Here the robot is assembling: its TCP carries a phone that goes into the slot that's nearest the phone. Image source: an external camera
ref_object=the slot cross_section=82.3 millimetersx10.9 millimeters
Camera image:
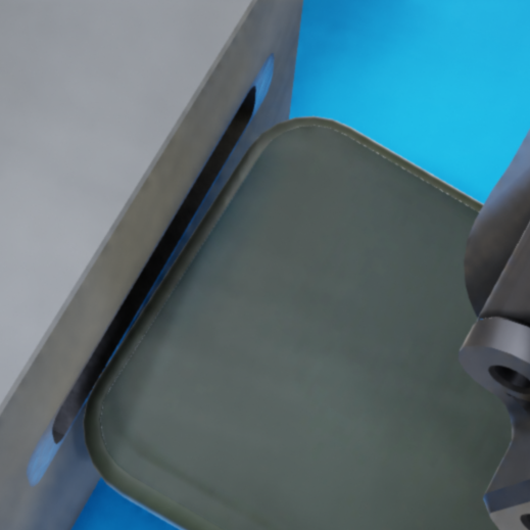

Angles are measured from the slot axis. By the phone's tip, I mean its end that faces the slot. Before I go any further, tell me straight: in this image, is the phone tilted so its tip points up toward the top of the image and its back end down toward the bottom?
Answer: Yes

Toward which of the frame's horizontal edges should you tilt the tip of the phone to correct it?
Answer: Toward the bottom edge

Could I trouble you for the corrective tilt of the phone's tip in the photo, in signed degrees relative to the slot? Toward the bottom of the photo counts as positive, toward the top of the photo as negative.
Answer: +6.5°

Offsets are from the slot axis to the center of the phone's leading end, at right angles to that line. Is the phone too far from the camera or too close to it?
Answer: Too close to the camera, by 3 mm.

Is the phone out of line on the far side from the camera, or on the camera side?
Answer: On the camera side, 3 mm.

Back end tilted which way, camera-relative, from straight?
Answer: Away from the camera.

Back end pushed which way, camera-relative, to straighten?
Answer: Toward the camera.

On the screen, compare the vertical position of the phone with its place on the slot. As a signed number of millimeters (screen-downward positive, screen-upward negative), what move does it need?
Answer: -1 mm
